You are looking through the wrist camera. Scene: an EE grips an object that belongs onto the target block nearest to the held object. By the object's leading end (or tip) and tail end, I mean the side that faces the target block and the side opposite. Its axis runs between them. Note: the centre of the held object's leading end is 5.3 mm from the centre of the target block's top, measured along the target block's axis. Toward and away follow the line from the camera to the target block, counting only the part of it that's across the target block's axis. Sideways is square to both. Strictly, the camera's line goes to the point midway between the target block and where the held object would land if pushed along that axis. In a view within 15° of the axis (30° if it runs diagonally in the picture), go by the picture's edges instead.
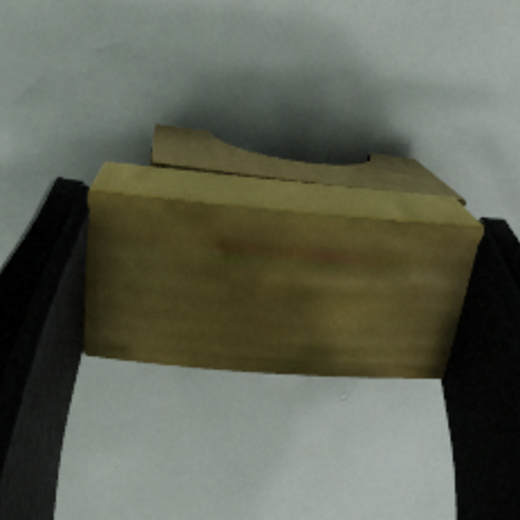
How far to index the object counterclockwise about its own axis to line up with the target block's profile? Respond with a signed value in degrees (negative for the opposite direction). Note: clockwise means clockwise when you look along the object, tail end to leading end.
-3

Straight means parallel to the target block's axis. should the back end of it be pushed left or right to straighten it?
right

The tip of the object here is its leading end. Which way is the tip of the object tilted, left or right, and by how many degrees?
Right, 3 degrees

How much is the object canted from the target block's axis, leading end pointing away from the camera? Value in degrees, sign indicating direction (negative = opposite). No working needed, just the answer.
2

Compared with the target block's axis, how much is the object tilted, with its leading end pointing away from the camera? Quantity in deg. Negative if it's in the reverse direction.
2

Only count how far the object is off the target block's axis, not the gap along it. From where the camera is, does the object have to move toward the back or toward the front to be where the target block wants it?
back

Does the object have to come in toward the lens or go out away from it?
out
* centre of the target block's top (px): (304, 257)
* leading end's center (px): (274, 258)
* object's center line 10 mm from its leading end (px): (279, 285)
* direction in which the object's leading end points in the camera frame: [-0.08, -0.24, 0.97]
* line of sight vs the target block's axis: 28°
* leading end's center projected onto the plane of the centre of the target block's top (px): (269, 246)
